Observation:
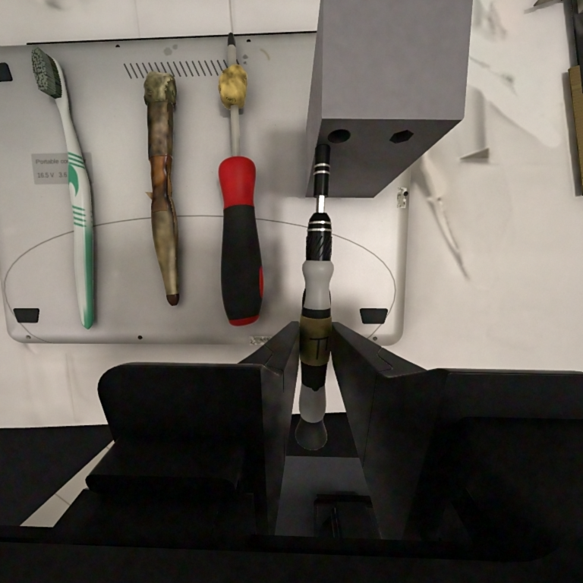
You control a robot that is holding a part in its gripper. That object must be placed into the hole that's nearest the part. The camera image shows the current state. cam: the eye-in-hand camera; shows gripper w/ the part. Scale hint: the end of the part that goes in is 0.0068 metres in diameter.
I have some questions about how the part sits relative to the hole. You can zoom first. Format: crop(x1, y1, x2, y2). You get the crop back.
crop(230, 120, 370, 260)
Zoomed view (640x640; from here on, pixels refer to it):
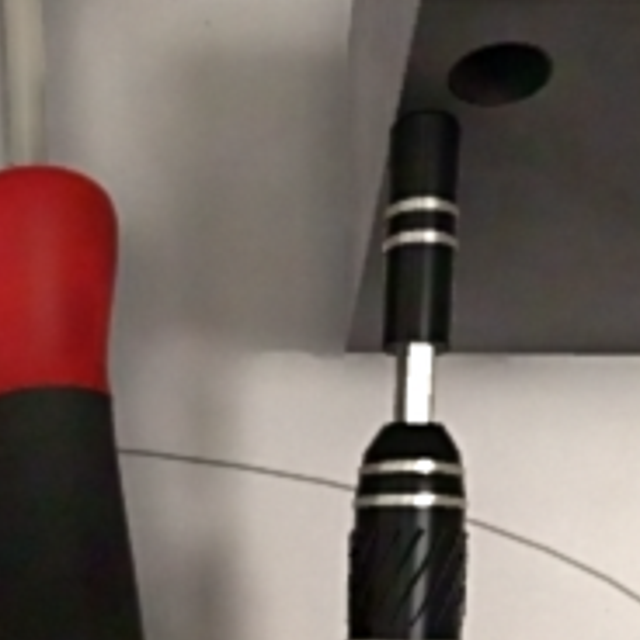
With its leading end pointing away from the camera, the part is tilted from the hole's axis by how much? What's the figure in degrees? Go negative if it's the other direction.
-4.4
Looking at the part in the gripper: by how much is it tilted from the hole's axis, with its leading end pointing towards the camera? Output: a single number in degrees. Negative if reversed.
+4.4
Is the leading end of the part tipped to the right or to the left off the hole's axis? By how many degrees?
1.7° right
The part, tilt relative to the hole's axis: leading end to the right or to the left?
Right
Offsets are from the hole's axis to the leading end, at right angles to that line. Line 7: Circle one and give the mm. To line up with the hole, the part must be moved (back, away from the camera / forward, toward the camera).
Forward, toward the camera, 3.6 mm
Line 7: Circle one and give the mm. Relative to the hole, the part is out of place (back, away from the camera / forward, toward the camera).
Back, away from the camera, 3.6 mm
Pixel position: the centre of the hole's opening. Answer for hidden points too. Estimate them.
(499, 75)
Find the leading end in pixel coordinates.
(425, 124)
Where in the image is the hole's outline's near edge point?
(502, 44)
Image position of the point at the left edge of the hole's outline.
(450, 80)
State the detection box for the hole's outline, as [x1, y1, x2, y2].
[451, 44, 549, 104]
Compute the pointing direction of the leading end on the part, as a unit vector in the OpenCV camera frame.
[0.02, -0.98, -0.17]
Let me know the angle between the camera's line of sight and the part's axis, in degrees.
66.3
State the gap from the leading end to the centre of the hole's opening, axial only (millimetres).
1.6
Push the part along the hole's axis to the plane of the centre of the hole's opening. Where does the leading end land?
(425, 106)
